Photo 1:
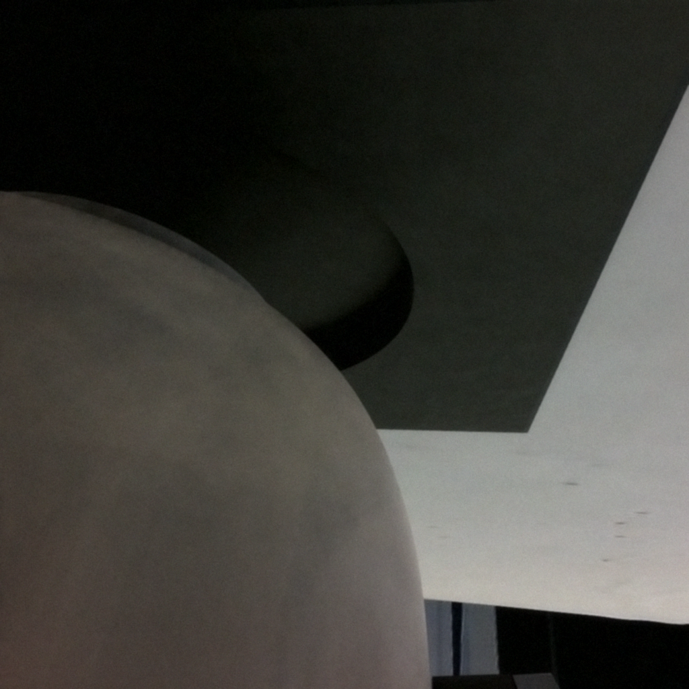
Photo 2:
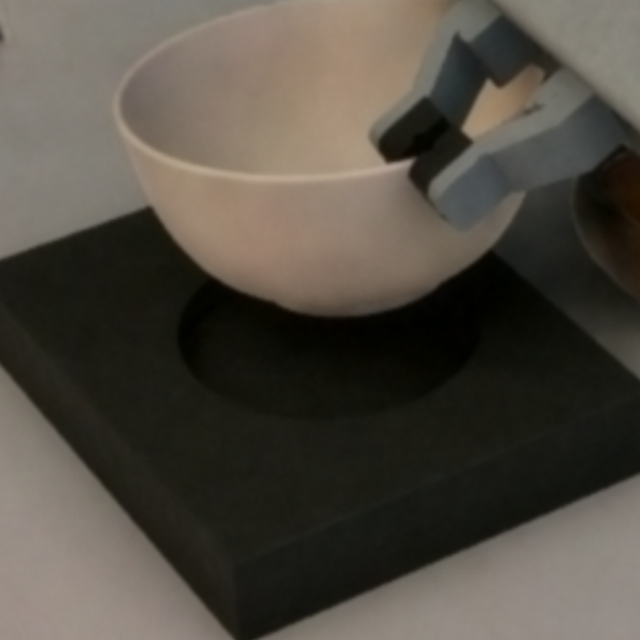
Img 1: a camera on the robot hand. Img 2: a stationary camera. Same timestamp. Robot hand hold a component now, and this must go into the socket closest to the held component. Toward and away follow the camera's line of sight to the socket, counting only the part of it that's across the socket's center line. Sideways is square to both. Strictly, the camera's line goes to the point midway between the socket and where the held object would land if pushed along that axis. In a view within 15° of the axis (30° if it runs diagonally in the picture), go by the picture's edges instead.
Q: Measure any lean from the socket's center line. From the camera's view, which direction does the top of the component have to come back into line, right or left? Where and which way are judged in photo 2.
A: Right
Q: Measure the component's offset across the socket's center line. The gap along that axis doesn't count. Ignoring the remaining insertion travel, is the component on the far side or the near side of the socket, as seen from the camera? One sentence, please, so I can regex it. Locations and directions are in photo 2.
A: It is on the far side.
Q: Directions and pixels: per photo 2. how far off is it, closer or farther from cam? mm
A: farther, 10.8 mm
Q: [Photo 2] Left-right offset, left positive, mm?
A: -7.9 mm
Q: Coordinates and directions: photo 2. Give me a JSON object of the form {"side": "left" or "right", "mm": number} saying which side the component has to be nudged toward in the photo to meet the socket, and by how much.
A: {"side": "left", "mm": 7.9}
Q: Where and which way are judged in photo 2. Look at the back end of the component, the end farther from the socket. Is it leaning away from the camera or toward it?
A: Away
